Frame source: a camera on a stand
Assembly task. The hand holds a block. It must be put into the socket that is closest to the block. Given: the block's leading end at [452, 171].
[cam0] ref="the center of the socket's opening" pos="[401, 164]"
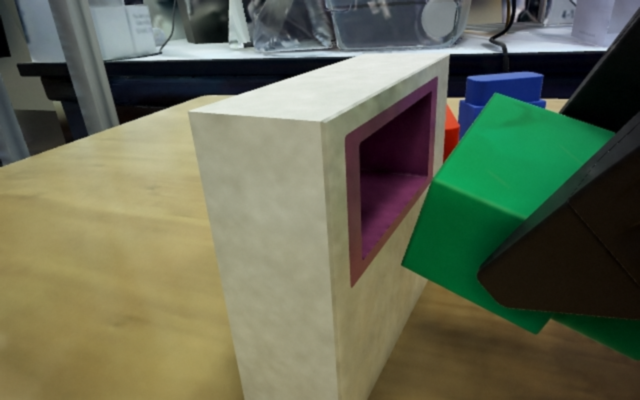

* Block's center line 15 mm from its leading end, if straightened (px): [504, 177]
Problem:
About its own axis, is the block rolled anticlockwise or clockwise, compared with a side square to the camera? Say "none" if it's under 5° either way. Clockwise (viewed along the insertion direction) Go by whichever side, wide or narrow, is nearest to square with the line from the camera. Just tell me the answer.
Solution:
Anticlockwise
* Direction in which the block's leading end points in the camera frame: [-0.84, -0.42, 0.34]
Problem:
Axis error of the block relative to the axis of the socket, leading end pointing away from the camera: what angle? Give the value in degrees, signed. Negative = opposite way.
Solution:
-5
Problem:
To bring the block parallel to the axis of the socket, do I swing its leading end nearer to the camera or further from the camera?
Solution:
Further
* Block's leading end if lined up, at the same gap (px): [452, 170]
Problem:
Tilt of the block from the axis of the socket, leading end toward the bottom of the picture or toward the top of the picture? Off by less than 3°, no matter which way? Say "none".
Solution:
Up
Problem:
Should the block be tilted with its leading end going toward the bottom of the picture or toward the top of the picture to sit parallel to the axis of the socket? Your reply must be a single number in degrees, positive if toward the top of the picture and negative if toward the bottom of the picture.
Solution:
-16
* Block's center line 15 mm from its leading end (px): [499, 191]
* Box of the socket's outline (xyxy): [359, 90, 431, 261]
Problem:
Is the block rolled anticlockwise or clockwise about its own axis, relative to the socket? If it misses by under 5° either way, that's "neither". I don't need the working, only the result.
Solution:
Anticlockwise
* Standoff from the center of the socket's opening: 16.2 mm
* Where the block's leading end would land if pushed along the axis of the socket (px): [401, 165]
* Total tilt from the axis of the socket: 17°
